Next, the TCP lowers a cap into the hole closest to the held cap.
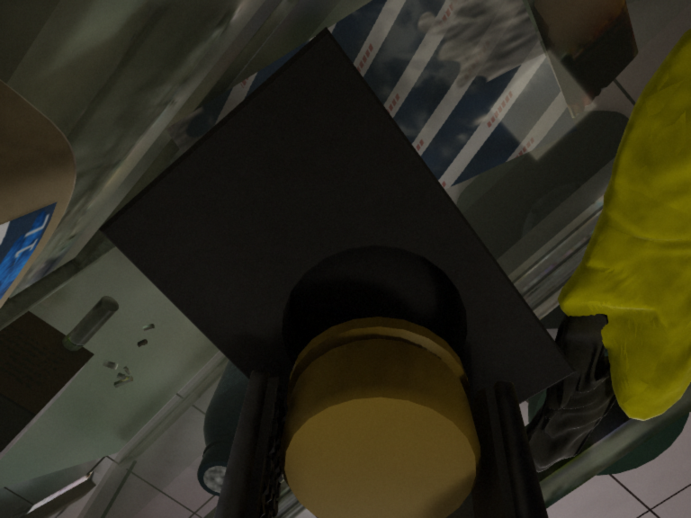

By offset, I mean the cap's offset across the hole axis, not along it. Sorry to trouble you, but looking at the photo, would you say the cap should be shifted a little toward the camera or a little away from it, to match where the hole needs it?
toward

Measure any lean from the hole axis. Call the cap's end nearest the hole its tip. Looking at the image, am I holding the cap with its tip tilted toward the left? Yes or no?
No

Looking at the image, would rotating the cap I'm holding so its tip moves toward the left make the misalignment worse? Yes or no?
No

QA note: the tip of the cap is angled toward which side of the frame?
Right

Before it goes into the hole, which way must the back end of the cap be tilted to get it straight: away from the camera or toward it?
The back end must be tilted 4° toward the camera.

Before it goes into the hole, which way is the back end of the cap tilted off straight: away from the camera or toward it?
The back end is tilted 4° away from the camera.
